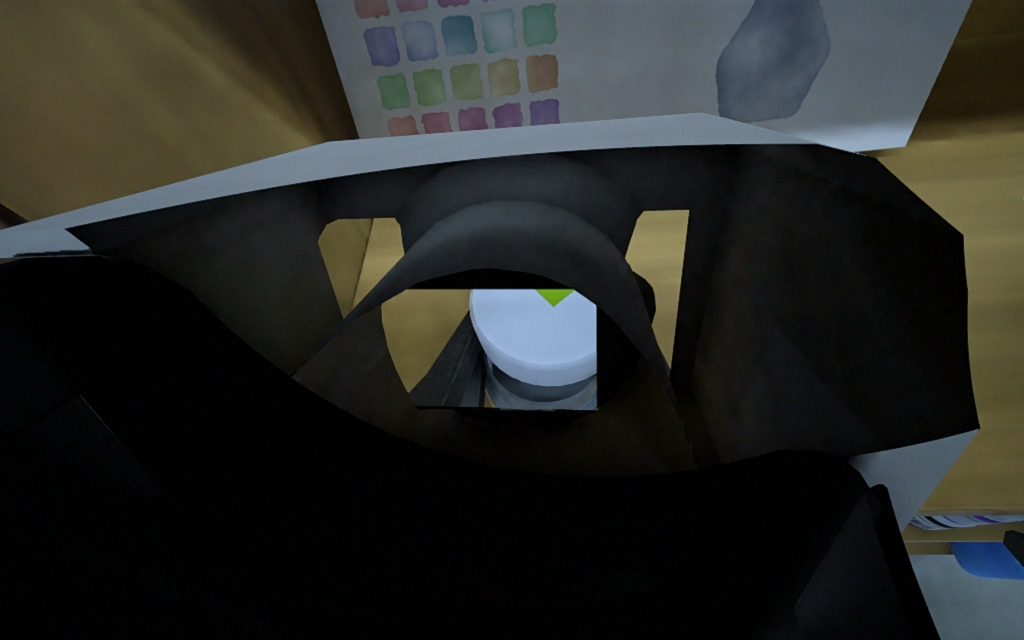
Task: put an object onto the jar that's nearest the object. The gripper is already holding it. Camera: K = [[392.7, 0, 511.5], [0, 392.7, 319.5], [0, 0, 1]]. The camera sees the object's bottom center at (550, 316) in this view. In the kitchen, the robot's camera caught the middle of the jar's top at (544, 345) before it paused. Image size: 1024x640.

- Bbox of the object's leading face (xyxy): [477, 256, 626, 387]
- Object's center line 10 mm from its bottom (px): (549, 299)
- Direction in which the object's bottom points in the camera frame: [0.12, 0.48, 0.87]
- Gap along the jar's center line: 11 mm
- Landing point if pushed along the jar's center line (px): (551, 332)
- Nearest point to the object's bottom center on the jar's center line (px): (542, 330)
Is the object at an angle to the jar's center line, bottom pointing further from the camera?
Yes
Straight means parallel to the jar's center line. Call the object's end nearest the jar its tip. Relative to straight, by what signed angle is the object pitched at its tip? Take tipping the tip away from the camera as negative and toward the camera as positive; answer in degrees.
-2°
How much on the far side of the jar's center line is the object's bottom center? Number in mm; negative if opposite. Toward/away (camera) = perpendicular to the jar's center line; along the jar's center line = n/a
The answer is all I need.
5
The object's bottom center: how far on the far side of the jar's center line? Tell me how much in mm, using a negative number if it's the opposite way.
5
